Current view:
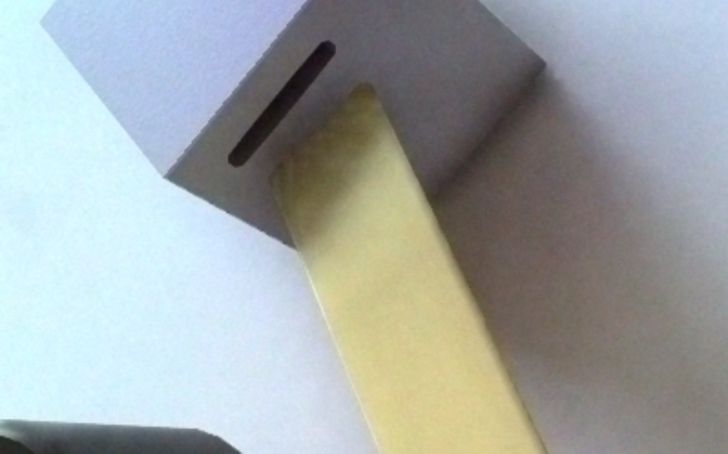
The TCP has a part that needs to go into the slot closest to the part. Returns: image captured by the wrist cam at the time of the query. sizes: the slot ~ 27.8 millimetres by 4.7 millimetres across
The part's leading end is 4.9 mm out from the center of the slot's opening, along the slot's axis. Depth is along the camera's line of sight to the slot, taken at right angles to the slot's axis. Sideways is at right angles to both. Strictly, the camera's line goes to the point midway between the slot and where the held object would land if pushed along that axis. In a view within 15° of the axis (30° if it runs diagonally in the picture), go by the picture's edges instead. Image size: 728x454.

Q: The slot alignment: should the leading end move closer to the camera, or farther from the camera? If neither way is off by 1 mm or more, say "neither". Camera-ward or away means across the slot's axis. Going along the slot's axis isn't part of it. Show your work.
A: Leading end at (319, 132), slot at (281, 104)
Gap along the axis ≈ 4.9 mm
Pushed straight in, it lands at (305, 117)
Its miss has a component of 25.2 px farther from the camera
Scale that way ≈ 4.12 px/mm
Offset = 25.2 / 4.12 = 6.1 mm
Final answer: closer

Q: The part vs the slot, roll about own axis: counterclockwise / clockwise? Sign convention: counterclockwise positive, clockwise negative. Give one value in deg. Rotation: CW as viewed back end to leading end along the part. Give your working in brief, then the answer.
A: Across its leading end, its midline runs from (270, 181) to (369, 82)
Matched to the slot, that would run from (266, 178) to (373, 85)
So it's rolled about 5° counterclockwise
Final answer: +5

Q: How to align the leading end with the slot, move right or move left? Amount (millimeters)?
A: left, 1.6 mm

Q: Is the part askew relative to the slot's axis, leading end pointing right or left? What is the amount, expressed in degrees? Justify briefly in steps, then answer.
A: Leading end at (319, 132)
50 mm back along its center line: (411, 341)
If it were straight, that would be at (476, 306)
The difference has a component of 71.1 px left
At about 6.24 px/mm, that's 71.1 / 6.24 = 11.4 mm
Its back end leans asin(11.4 / 50) = 13° that way, so its leading end points right
Final answer: right, 13°
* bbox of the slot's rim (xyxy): [228, 40, 335, 167]
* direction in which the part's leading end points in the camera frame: [-0.36, -0.79, 0.50]
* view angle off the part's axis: 45°
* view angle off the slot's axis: 45°
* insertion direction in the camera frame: [-0.56, -0.67, 0.48]
